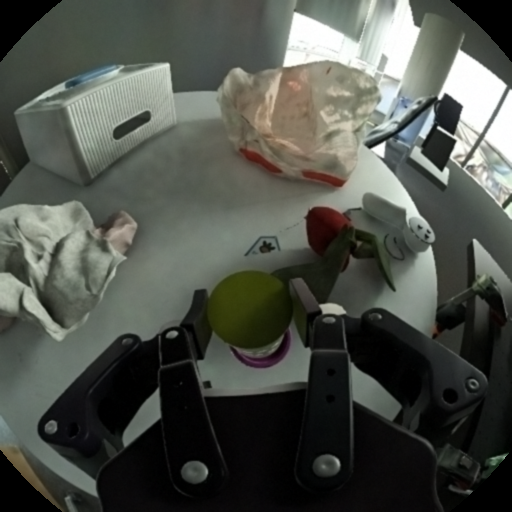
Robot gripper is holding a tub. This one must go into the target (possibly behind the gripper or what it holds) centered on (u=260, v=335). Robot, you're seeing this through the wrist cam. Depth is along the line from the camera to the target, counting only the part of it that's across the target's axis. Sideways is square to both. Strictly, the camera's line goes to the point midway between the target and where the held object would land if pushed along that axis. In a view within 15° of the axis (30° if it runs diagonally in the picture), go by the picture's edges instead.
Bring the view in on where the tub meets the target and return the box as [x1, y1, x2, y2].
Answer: [210, 280, 310, 380]
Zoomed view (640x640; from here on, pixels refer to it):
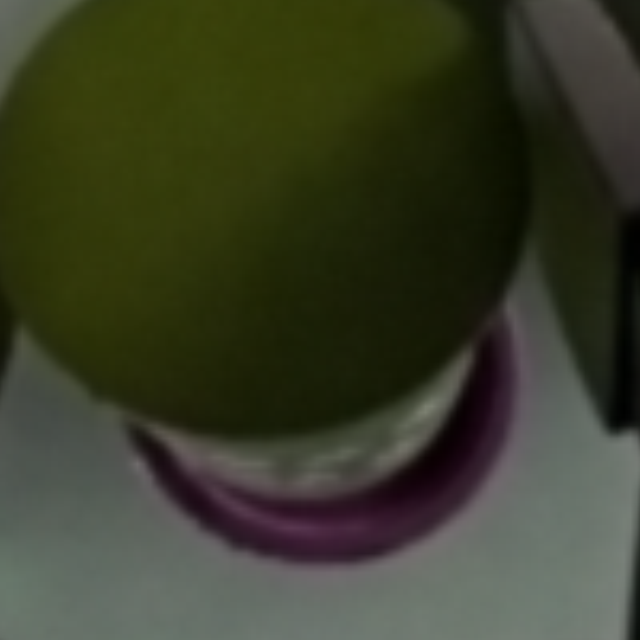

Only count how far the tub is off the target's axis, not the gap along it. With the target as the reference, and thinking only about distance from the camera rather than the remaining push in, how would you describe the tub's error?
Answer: Closer to the camera than the target

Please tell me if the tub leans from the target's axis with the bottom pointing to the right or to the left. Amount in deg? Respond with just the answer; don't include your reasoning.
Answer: right, 11°

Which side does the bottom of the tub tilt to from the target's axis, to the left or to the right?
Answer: right

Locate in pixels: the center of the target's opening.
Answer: [321, 357]

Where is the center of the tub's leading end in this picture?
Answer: [300, 345]

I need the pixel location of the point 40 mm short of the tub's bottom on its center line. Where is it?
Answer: [282, 209]

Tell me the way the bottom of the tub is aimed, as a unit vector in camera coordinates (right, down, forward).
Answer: [0.04, 0.62, 0.79]

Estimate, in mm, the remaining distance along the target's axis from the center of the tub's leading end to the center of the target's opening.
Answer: Unclear at this size: roughly 0 to 17 mm. A closer look would settle it.

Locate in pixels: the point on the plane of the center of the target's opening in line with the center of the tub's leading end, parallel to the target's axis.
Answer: [292, 358]
